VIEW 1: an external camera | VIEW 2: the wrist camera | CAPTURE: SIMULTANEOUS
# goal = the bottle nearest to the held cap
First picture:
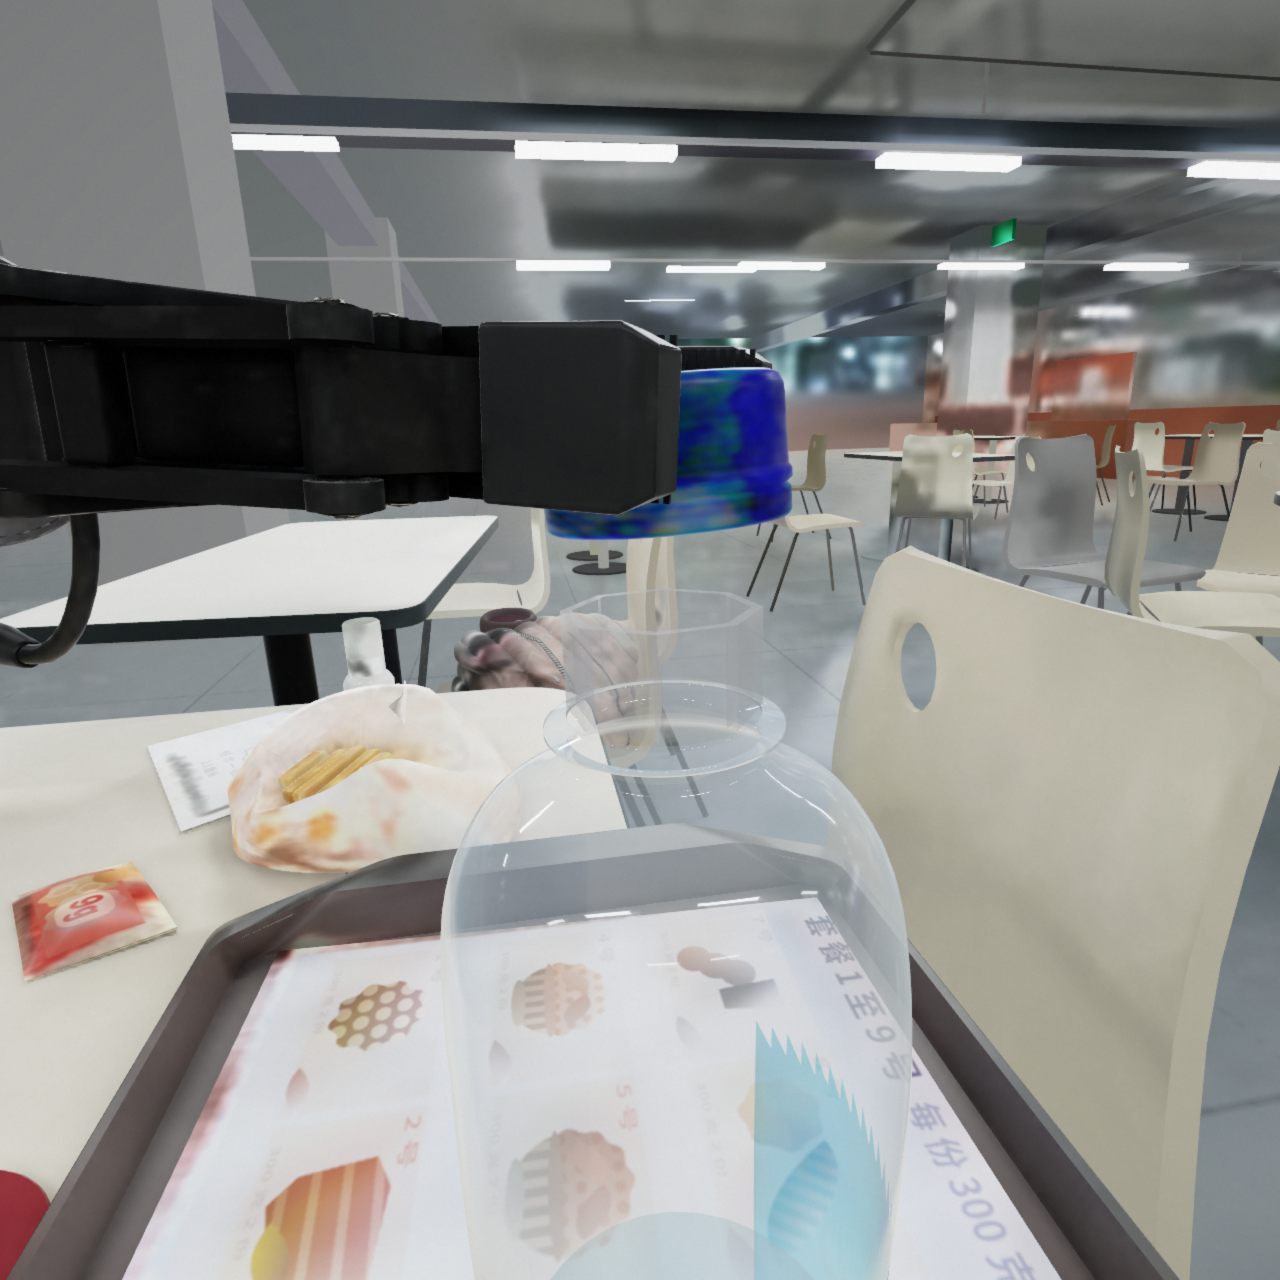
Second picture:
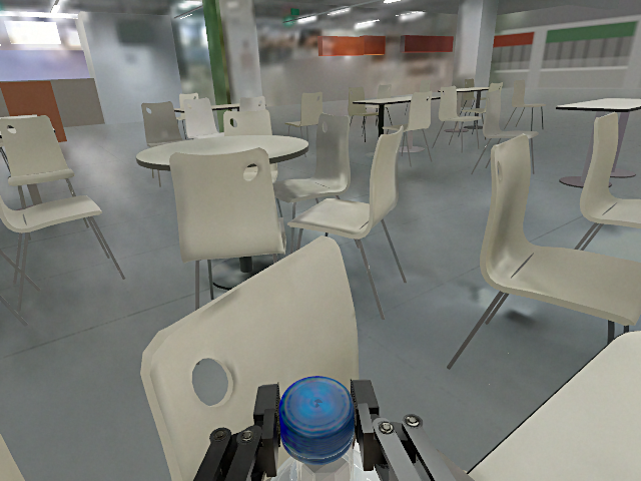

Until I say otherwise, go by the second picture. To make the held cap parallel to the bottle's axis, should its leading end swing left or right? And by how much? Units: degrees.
0.9 deg right
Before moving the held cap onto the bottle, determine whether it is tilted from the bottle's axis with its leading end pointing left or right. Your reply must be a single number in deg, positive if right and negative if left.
-0.9
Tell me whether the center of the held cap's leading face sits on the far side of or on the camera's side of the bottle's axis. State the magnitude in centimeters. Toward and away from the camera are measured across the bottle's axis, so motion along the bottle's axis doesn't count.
0.03 cm to the far side
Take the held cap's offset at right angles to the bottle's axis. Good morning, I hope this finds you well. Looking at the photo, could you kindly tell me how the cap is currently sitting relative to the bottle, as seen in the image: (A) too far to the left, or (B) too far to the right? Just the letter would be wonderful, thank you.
A
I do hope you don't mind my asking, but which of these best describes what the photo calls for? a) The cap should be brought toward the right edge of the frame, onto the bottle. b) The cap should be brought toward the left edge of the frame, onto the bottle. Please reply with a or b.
a
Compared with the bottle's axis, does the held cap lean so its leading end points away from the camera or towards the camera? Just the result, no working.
Away
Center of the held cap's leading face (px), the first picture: x=668, y=521
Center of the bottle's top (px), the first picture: x=661, y=608
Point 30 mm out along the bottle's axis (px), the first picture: x=653, y=363
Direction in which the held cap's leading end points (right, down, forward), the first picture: [0.09, 0.96, 0.26]
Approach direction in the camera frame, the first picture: [0.04, 0.96, 0.27]
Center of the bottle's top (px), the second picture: x=324, y=449
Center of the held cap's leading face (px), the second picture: x=317, y=430
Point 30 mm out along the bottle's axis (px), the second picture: x=322, y=397
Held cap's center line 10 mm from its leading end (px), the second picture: x=316, y=414
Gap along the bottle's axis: 1.10 cm
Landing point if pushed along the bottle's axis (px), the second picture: x=318, y=449
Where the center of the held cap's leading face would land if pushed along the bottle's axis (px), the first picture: x=670, y=604
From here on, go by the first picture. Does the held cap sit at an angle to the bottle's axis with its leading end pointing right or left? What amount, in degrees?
3.3 deg right
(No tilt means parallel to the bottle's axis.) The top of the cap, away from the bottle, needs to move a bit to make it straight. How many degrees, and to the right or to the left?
3.3° to the right
